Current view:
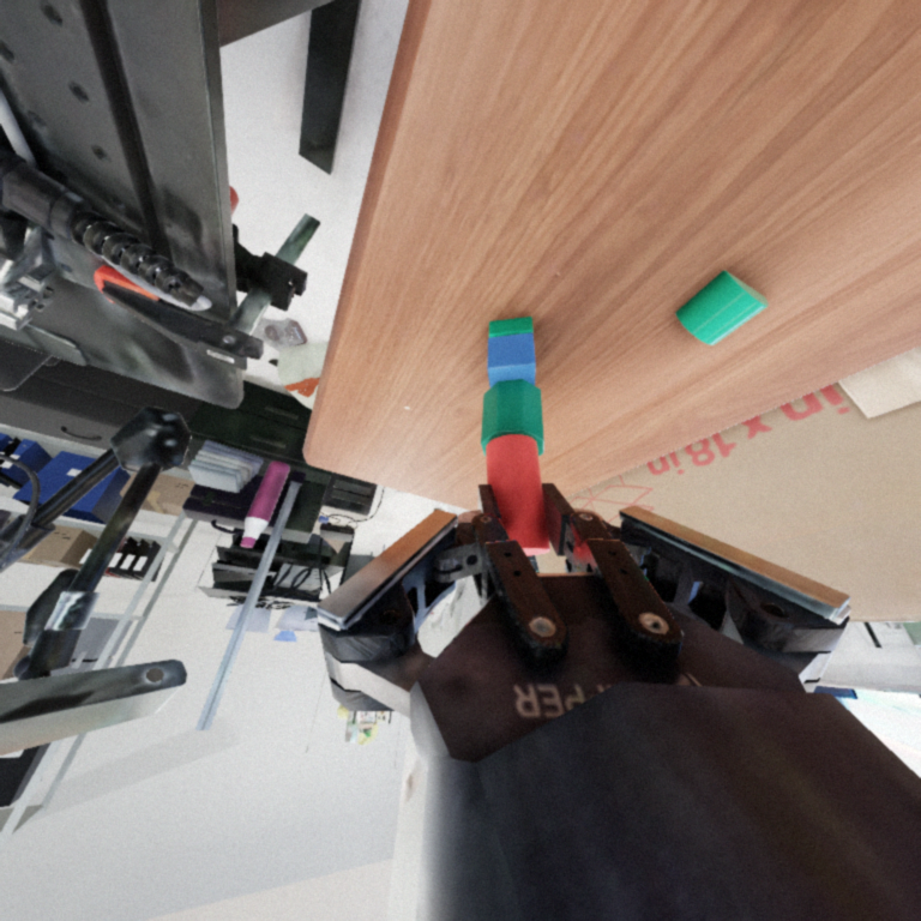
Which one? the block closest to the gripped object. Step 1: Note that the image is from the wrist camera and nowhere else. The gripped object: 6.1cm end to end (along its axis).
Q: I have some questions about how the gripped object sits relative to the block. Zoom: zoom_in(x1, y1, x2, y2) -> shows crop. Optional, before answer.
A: zoom_in(390, 370, 590, 570)
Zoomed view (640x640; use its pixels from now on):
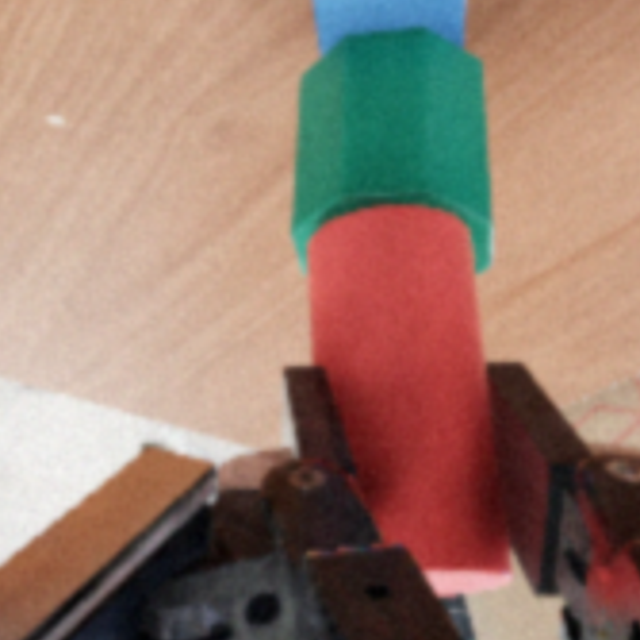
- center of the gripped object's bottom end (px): (387, 243)
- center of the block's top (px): (392, 252)
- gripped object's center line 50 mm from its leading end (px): (411, 517)
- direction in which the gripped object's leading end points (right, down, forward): [-0.01, -0.91, 0.41]
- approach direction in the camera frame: [0.07, -0.86, 0.51]
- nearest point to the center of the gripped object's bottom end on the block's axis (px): (393, 267)
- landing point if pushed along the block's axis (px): (387, 228)
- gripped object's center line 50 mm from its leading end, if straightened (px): (392, 507)

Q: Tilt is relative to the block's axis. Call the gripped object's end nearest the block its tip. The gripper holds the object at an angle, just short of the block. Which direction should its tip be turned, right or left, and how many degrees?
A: Right, 3 degrees

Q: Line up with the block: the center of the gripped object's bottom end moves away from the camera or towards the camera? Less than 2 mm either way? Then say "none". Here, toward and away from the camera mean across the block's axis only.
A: away

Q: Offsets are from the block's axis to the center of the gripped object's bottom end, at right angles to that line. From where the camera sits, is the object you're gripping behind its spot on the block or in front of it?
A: In front

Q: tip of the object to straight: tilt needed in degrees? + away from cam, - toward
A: +7°

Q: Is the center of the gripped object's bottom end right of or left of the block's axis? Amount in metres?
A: left, 0.0009 m
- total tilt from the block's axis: 8°
